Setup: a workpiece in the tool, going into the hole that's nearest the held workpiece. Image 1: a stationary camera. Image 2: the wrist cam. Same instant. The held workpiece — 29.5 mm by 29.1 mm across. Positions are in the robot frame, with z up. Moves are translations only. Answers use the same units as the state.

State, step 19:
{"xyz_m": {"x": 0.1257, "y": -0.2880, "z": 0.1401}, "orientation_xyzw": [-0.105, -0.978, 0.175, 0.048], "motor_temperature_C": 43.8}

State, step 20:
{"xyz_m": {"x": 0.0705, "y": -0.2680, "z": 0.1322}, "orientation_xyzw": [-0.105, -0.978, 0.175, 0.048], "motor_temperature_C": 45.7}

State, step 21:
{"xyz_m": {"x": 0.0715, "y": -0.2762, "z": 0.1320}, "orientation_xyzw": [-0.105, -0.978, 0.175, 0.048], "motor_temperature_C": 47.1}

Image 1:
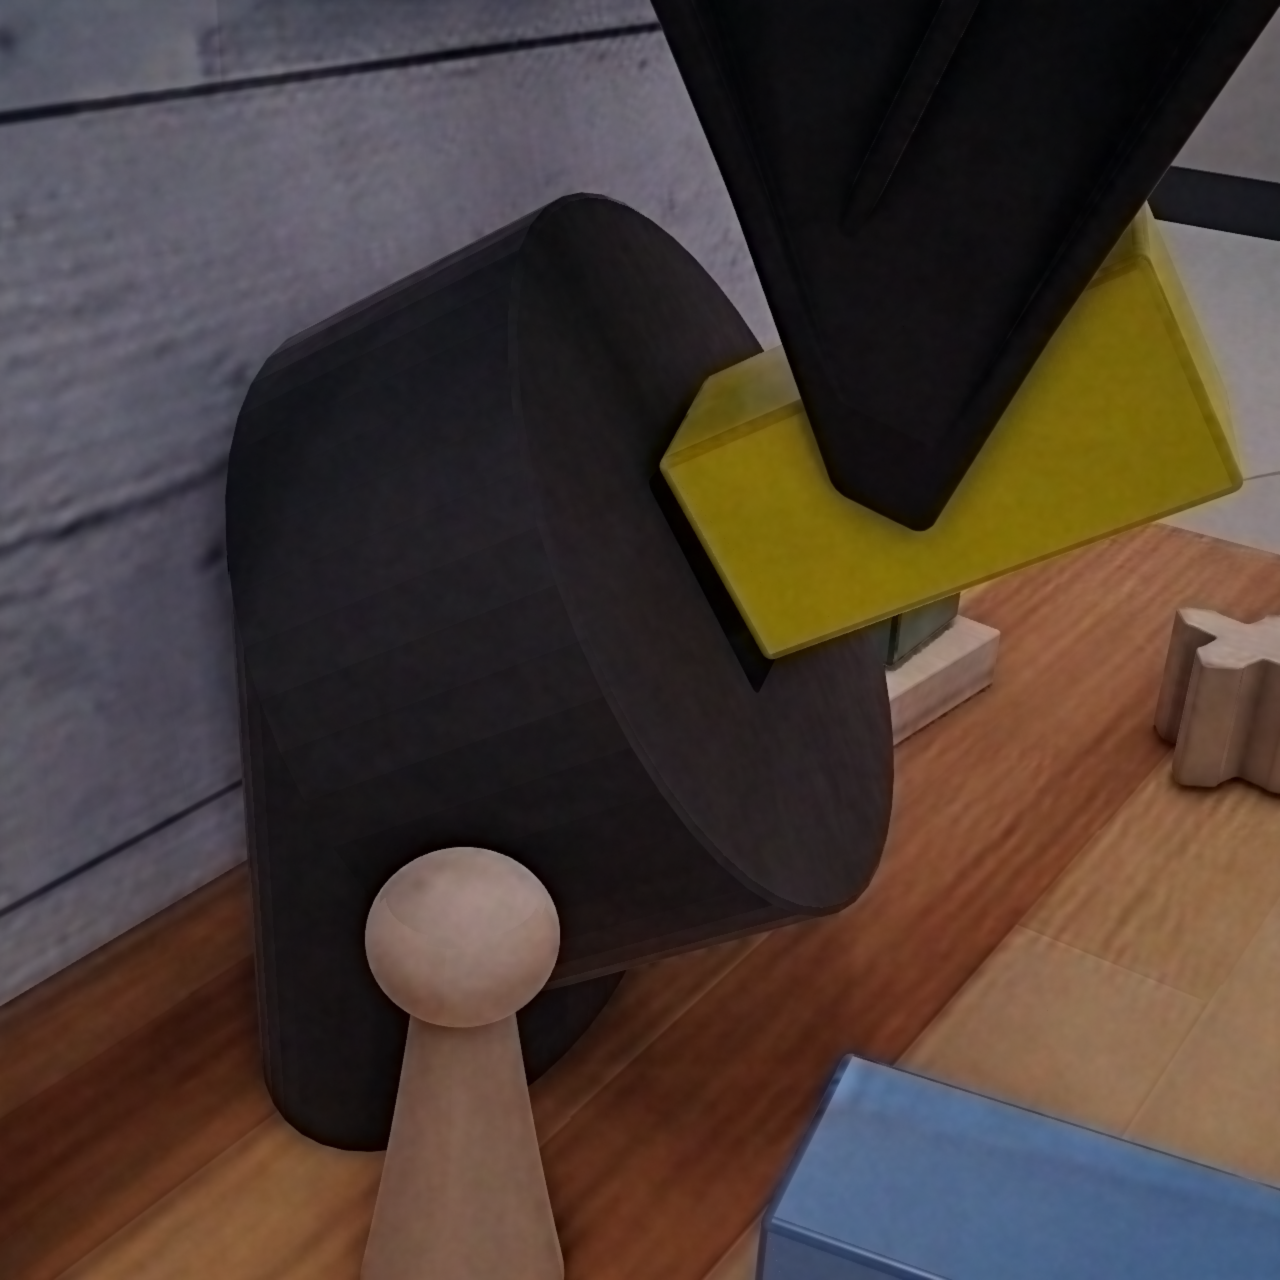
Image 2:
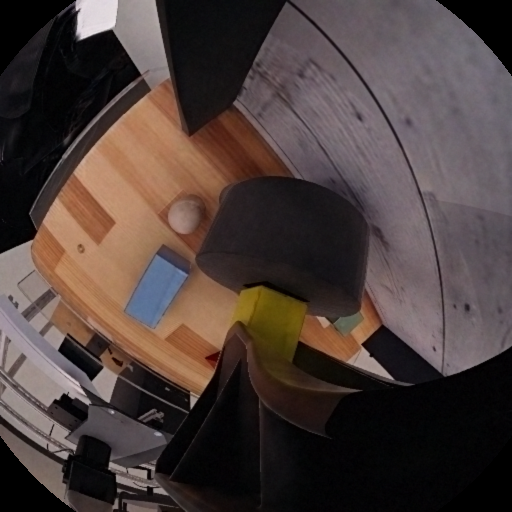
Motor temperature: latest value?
47.1 C
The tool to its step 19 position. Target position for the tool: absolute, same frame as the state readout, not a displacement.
{"x": 0.1257, "y": -0.2880, "z": 0.1401}
